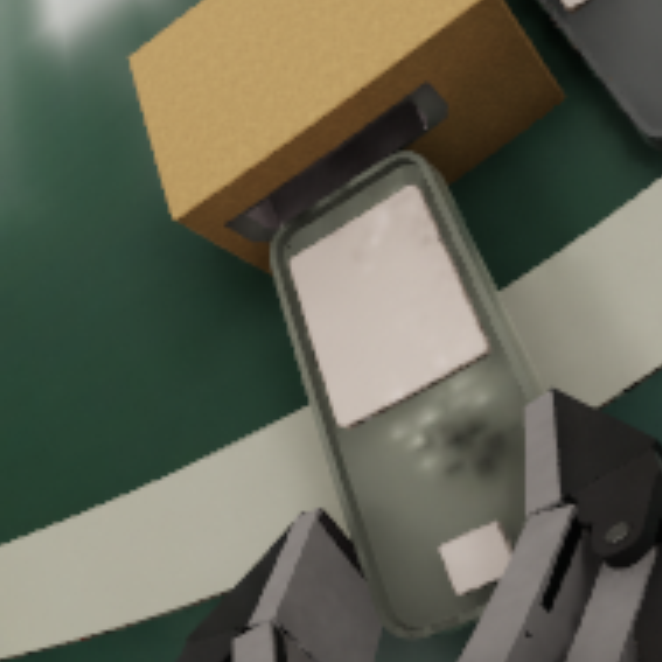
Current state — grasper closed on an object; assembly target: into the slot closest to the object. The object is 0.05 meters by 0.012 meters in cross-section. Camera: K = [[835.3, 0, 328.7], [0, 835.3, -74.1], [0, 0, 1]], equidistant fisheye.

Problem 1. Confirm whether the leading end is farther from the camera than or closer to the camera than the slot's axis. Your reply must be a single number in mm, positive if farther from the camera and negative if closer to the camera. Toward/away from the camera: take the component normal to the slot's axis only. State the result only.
+11.0
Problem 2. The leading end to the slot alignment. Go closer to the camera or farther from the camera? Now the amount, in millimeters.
11.0 mm closer
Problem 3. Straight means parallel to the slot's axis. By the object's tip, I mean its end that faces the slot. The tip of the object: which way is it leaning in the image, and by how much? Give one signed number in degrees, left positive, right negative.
-5°
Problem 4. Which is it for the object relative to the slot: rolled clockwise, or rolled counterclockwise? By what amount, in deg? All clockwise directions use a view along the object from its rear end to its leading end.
2° counterclockwise
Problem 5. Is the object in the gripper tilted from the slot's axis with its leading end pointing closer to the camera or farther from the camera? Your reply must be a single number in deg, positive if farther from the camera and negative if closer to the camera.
+1
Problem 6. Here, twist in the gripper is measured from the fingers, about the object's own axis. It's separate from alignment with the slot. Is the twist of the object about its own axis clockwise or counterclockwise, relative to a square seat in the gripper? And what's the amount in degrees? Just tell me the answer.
0°
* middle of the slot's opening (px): (339, 170)
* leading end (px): (348, 197)
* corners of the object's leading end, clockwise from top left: (275, 228), (401, 147), (422, 165), (299, 243)
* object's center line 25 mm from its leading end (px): (376, 272)
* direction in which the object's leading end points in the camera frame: [-0.26, -0.53, 0.81]
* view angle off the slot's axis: 53°
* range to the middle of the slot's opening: 21.8 cm
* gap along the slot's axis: 1.5 mm
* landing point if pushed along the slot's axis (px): (346, 193)
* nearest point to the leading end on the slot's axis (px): (342, 174)
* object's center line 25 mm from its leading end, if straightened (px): (384, 270)
